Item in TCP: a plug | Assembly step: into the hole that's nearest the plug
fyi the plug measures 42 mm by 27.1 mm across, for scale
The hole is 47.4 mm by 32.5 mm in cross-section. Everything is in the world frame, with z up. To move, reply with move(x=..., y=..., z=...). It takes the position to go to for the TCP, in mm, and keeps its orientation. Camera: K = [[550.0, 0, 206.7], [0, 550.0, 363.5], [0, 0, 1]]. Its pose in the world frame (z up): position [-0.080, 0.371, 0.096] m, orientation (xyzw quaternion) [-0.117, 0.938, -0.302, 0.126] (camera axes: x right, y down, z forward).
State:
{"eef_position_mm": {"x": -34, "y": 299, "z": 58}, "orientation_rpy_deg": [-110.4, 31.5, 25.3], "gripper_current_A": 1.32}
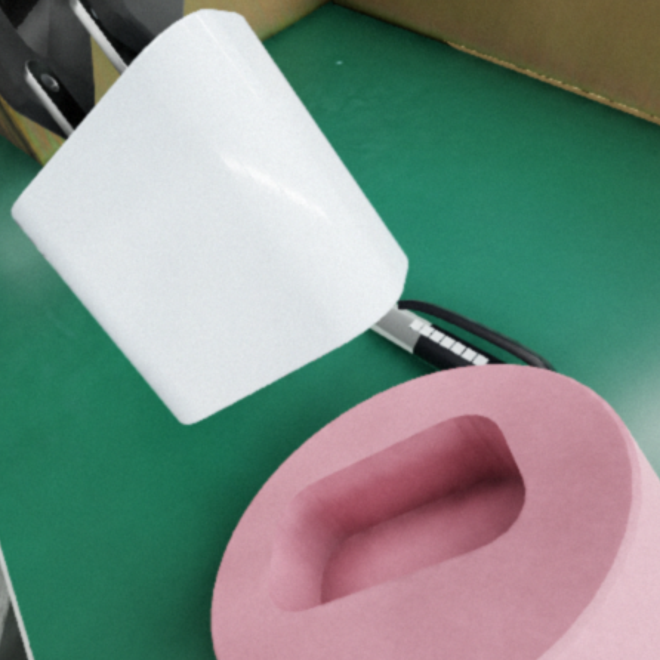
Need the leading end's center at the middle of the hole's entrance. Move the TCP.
move(x=-51, y=311, z=31)

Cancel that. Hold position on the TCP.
move(x=-34, y=299, z=58)
